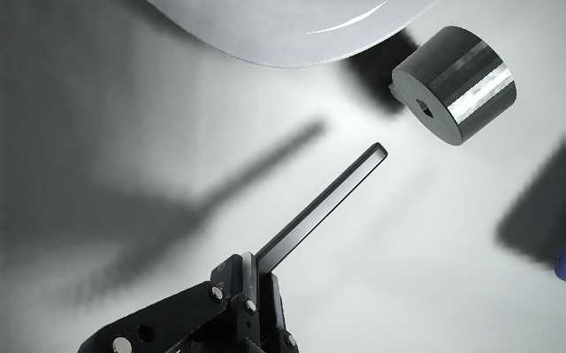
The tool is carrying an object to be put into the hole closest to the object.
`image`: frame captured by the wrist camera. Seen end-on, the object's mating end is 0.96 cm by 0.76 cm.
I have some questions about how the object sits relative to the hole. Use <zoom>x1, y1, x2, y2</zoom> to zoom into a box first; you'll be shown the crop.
<zoom>310, 60, 480, 230</zoom>
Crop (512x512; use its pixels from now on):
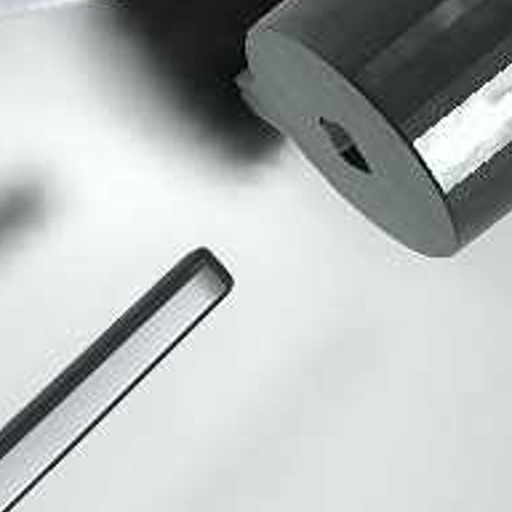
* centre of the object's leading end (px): (219, 262)
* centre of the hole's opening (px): (344, 145)
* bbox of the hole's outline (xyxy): [319, 117, 371, 174]
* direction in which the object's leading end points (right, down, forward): [0.72, -0.69, 0.03]
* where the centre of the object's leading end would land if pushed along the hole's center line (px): (355, 151)

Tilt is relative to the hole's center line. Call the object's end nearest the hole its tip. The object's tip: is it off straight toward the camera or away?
Away, by 8.5°.

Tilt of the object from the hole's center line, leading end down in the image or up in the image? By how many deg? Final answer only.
4.6° up

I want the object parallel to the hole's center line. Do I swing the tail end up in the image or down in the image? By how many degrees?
4.6° up

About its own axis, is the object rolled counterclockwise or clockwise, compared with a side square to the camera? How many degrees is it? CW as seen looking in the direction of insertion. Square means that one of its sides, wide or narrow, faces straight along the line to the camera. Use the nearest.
19.8° clockwise

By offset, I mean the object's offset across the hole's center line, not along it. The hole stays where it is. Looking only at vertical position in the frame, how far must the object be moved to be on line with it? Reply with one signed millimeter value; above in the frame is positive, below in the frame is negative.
+2.0 mm

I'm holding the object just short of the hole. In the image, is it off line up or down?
down
